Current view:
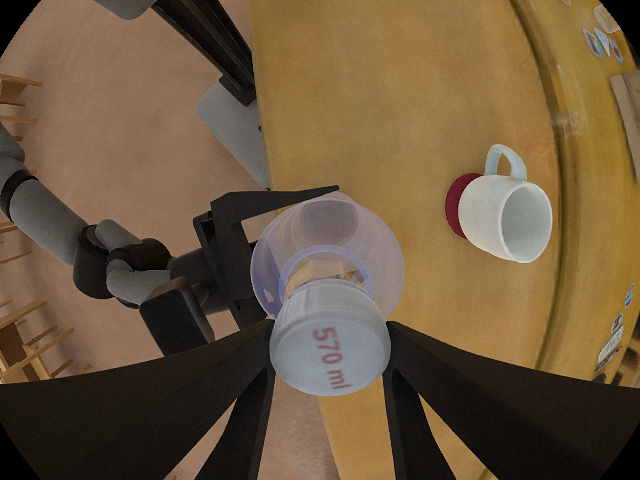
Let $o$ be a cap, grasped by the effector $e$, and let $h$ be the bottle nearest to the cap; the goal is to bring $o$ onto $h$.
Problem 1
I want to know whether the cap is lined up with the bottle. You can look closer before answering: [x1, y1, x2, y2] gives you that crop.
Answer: [240, 240, 400, 400]
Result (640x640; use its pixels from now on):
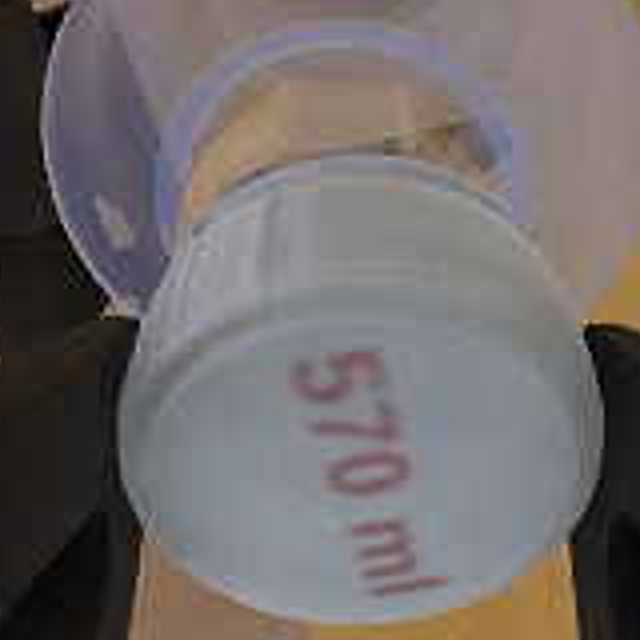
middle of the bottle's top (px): [334, 286]
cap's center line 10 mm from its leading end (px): [360, 407]
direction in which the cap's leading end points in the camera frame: [0.02, -0.29, 0.96]
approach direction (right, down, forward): [0.04, -0.20, 0.98]
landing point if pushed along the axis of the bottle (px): [359, 316]
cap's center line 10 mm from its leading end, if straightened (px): [357, 397]
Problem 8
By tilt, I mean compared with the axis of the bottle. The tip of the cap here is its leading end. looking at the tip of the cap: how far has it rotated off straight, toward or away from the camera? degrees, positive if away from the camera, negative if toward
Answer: -5°
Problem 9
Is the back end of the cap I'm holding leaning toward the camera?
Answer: No.
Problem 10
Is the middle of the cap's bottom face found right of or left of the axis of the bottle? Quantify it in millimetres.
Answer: 2 mm right
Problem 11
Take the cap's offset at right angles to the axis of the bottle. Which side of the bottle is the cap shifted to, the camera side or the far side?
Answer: The far side, 3 mm.
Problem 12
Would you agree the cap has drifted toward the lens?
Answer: No
